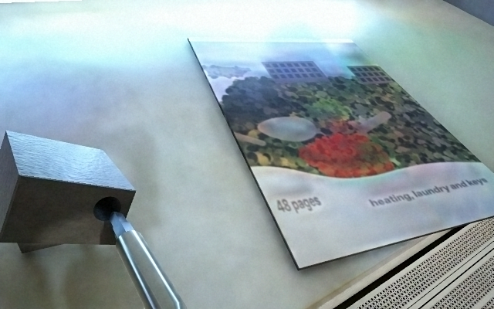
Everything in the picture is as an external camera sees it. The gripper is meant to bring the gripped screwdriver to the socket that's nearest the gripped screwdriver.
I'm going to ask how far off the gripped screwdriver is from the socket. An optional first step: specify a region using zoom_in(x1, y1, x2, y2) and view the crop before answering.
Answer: zoom_in(80, 170, 180, 270)
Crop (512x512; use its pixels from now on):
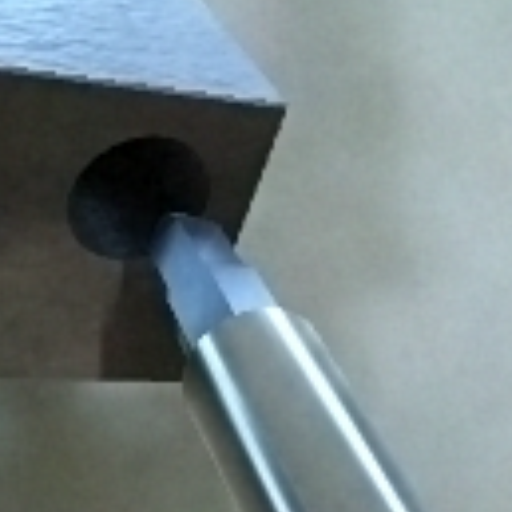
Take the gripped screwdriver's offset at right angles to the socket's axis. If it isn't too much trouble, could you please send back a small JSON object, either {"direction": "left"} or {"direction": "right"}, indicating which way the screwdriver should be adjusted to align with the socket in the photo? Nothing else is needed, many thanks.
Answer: {"direction": "left"}
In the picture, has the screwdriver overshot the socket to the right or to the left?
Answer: It has overshot to the right.
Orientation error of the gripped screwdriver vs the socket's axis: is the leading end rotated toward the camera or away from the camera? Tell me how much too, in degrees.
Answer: Away, 5 degrees
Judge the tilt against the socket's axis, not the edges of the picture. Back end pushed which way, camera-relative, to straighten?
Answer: Away from the camera.
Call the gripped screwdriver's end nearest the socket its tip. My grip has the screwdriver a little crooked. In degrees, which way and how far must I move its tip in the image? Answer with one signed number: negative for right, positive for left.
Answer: 2°
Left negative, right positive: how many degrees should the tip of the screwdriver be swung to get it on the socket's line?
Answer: -2°
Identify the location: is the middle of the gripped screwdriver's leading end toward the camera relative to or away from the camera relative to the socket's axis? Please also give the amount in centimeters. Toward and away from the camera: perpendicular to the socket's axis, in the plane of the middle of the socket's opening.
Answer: Away, 0.2 cm
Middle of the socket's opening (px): (140, 198)
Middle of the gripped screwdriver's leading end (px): (171, 223)
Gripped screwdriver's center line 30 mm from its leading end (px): (290, 437)
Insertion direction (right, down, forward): [-0.59, -0.36, 0.72]
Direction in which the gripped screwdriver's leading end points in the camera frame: [-0.54, -0.31, 0.78]
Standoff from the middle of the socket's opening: 0.2 cm
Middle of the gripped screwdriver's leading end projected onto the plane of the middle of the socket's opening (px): (161, 208)
